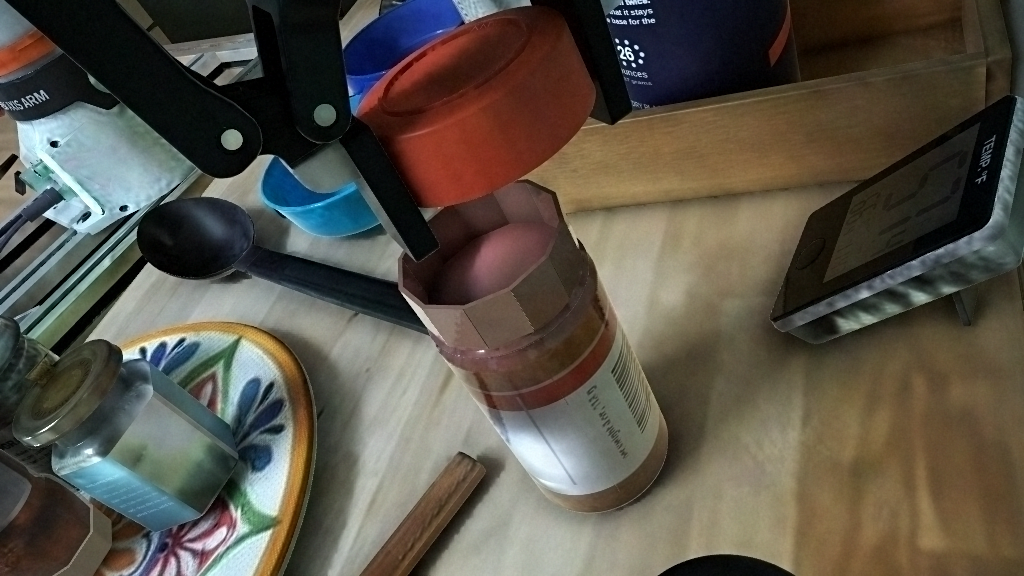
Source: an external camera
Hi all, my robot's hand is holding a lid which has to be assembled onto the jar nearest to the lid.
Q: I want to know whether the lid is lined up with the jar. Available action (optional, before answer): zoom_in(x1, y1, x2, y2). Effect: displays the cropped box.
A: zoom_in(280, 0, 770, 490)
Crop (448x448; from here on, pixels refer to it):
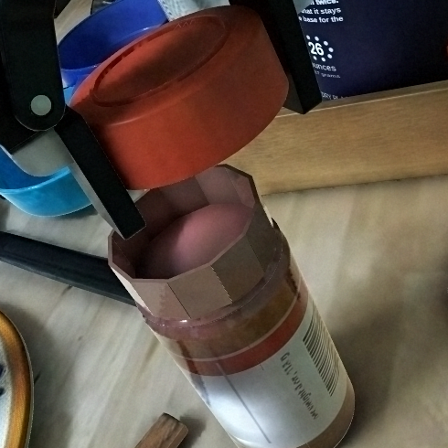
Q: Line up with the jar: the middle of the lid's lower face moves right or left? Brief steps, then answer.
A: Lower end at (191, 123), jar at (180, 219)
Gap along the axis ≈ 27.3 mm
Pushed straight on, it lands at (227, 194)
Its miss has a component of 53.7 px right
Scale that way ≈ 3.27 px/mm
Offset = 53.7 / 3.27 = 16.4 mm
Final answer: Left
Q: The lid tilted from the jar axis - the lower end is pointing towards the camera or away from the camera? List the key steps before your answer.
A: If it were straight, the lid would be seen about 61° from end-on
It's seen about 66° from end-on
Its top leans 66 - 61 = 5° away from the camera, so its lower end points towards the camera
Final answer: Towards
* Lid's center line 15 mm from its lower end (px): (167, 76)
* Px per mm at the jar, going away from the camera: 1.9
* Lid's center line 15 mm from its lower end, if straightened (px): (168, 78)
